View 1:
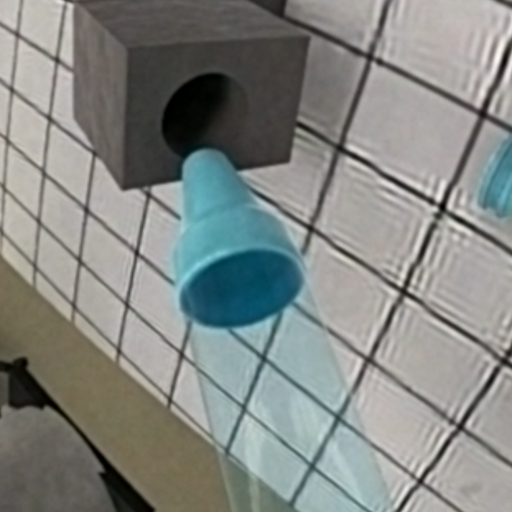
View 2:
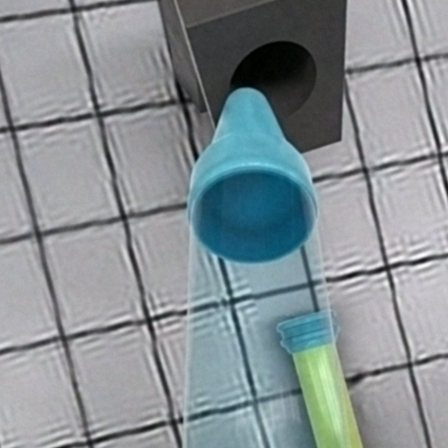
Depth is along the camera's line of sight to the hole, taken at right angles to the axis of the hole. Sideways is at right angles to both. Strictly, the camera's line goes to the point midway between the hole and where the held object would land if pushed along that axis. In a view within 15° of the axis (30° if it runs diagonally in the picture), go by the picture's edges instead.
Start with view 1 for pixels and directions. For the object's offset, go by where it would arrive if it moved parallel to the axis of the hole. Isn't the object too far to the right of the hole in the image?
No
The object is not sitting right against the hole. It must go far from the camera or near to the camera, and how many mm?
Near to the camera, by 4.9 mm.
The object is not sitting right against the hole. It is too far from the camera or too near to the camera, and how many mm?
Too far from the camera, by 4.9 mm.
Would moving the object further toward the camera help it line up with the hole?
Yes
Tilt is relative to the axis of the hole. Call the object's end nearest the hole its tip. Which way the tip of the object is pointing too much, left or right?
It points too much to the right.
